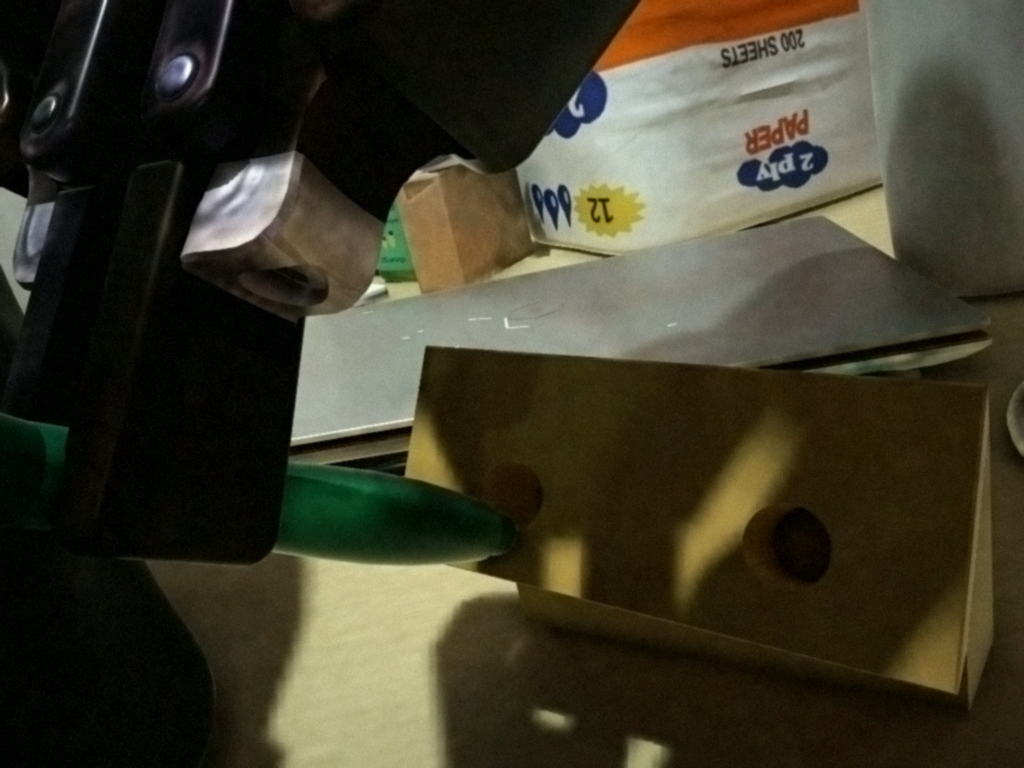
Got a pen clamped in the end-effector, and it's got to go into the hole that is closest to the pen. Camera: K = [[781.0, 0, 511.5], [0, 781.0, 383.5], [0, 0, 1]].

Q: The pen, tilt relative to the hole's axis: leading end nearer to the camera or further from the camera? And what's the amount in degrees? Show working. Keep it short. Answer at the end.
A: Leading end at (500, 533)
50 mm back along its center line: (305, 509)
If it were straight, that would be at (297, 537)
The difference has a component of 5.4 px nearer to the camera
At about 5.51 px/mm, that's 5.4 / 5.51 = 1.0 mm
Its back end leans asin(1.0 / 50) = 1° that way, so its leading end points further from the camera
Answer: 1 degree further
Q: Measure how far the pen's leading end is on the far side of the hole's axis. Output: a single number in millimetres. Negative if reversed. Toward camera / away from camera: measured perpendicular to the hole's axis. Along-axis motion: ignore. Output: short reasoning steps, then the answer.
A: Leading end at (500, 533), hole at (511, 495)
Gap along the axis ≈ 3.9 mm
Pushed straight in, it lands at (511, 533)
Its miss has a component of 0.9 px nearer to the camera
Scale that way ≈ 4.53 px/mm
Offset = 0.9 / 4.53 = 0.2 mm
Answer: -0.2
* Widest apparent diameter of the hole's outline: 71 px
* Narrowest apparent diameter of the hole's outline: 60 px
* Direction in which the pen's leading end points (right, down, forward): [0.50, 0.22, 0.84]
